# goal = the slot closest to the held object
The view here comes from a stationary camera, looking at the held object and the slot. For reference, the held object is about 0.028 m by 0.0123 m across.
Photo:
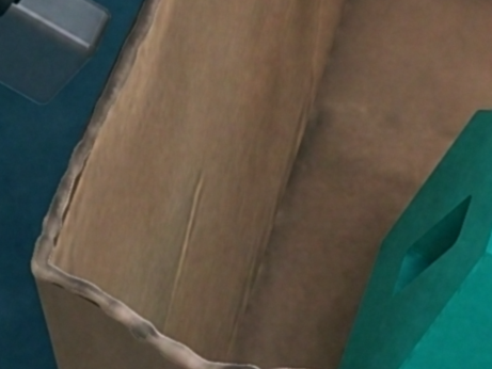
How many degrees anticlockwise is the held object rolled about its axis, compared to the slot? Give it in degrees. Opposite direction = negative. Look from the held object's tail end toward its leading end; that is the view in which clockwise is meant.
-3
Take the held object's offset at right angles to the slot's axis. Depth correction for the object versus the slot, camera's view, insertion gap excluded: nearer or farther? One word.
farther
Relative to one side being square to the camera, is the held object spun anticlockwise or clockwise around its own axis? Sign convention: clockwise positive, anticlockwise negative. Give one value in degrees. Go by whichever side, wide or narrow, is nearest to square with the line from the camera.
-33
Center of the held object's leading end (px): (80, 61)
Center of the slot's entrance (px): (431, 246)
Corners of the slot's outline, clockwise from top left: (406, 249), (473, 191), (456, 242), (390, 299)
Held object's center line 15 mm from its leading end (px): (17, 25)
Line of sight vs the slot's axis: 75 deg
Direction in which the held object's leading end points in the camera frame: [0.83, 0.49, 0.26]
